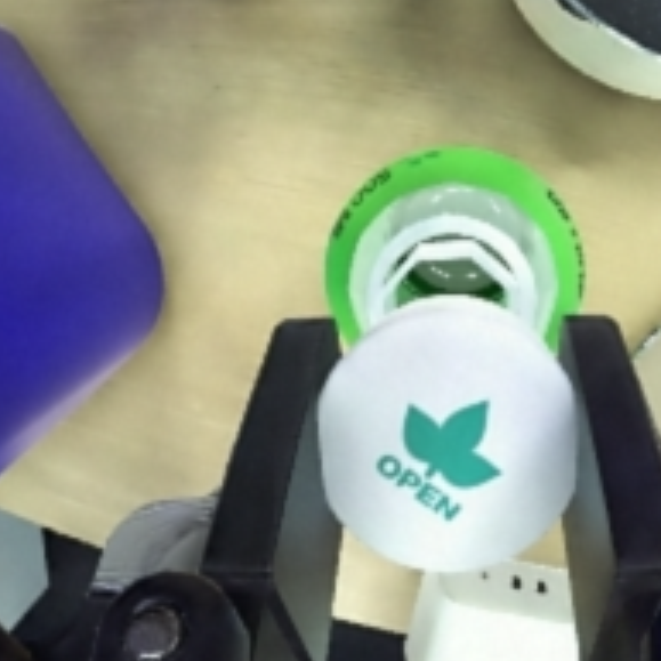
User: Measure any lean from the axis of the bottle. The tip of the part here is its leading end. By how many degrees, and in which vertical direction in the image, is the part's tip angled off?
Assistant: 6° down

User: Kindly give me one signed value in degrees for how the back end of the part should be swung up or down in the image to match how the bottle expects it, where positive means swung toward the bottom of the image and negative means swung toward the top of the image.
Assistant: +6°

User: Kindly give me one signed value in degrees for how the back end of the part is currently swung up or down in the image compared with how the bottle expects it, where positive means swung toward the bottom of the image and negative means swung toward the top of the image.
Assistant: -6°

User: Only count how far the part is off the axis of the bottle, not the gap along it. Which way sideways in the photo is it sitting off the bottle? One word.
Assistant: right

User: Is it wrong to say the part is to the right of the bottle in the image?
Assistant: No

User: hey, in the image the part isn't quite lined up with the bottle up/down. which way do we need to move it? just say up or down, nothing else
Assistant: up
